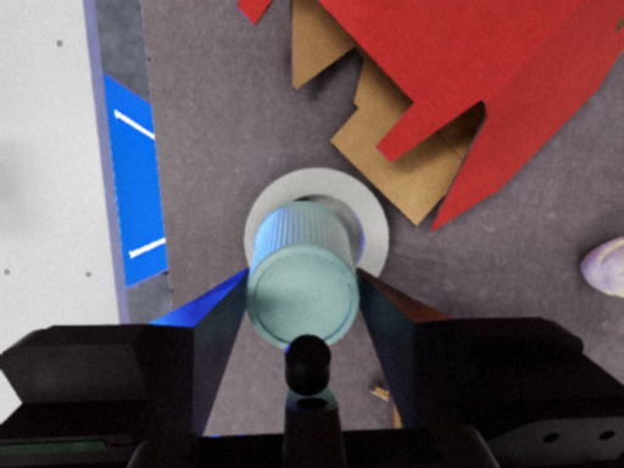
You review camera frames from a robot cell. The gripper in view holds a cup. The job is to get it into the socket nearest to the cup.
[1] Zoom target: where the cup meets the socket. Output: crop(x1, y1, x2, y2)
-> crop(170, 150, 400, 380)
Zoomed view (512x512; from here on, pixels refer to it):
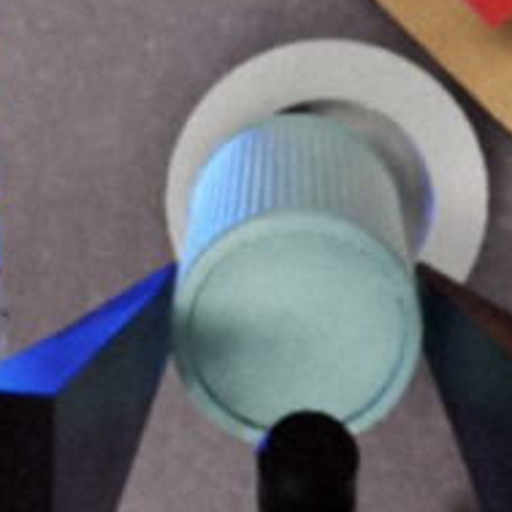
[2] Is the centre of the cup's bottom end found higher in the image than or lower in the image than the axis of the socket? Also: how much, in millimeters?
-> 5.4 mm lower
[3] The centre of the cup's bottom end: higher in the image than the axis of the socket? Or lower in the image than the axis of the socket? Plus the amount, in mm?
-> 5.4 mm lower
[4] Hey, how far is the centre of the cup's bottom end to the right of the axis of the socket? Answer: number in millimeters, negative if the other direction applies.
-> -13.8
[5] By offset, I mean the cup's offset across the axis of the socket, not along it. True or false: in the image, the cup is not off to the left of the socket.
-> False
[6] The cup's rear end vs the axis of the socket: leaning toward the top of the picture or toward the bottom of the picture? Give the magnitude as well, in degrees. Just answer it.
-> 4° down
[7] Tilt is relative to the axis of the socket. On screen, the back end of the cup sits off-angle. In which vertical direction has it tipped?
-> Down
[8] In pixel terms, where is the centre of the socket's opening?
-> [329, 204]
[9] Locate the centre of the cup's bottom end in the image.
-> [295, 219]
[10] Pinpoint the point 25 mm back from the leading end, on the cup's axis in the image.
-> [295, 235]
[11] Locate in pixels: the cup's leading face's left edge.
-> [189, 220]
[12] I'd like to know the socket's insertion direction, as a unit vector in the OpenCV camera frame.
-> [-0.04, -0.11, 0.99]
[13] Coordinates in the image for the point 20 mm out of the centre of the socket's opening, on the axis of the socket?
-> [332, 212]
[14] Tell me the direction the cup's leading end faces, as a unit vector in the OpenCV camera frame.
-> [-0.04, -0.18, 0.98]
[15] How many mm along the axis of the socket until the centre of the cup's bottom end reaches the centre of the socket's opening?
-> Hard to tell from nearly end-on: roughly 0 to 19 mm. A look from the side would help.
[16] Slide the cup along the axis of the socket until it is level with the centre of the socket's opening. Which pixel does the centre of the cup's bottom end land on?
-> [295, 217]
